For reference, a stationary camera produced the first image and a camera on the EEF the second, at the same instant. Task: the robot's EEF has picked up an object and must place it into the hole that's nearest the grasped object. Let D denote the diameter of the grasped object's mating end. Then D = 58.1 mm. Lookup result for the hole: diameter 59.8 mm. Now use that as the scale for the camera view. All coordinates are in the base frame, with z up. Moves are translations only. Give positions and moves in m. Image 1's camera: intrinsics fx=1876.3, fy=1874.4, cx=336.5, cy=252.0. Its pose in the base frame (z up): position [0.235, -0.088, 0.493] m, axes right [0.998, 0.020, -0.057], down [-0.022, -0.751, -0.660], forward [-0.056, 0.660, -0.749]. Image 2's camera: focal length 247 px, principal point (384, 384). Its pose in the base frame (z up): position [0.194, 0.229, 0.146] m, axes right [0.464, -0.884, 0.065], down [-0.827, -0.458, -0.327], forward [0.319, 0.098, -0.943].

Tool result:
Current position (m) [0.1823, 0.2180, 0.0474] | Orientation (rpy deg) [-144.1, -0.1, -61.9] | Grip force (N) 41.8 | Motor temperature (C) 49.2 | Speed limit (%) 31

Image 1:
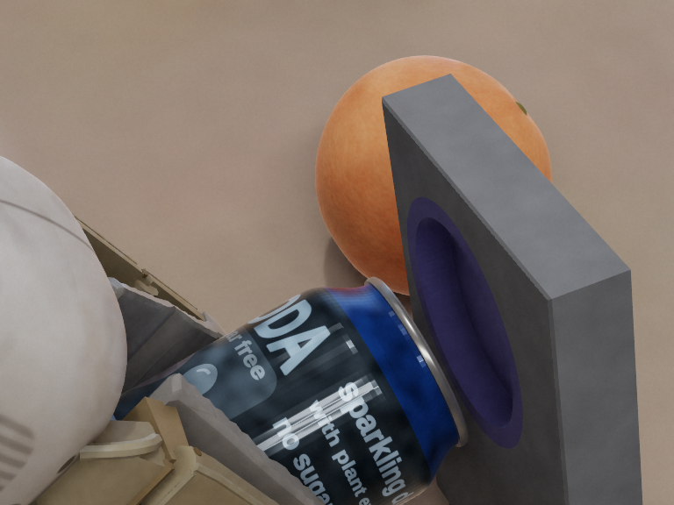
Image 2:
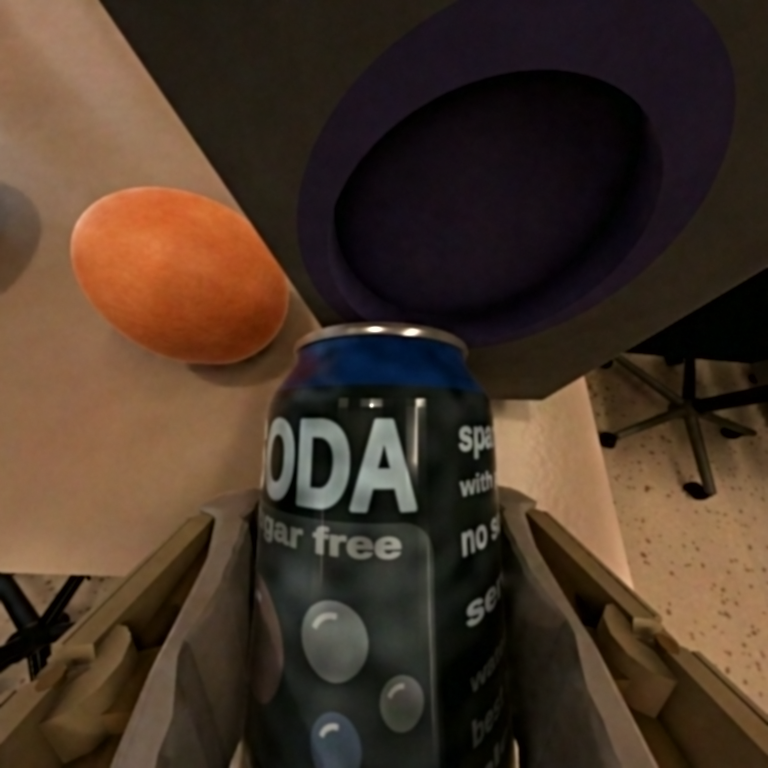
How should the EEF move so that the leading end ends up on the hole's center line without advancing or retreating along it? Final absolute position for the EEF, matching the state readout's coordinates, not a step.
[0.1891, 0.2030, 0.0789]

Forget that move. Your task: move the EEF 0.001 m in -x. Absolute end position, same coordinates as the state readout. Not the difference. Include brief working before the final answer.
Now at [0.1823, 0.2180, 0.0474]
Move by [-0.0010, 0.0000, 0.0000]
x: 0.1823 - 0.0010 = 0.1813
y: 0.2180 + 0.0000 = 0.2180
z: 0.0474 + 0.0000 = 0.0474
Answer: [0.1813, 0.2180, 0.0474]
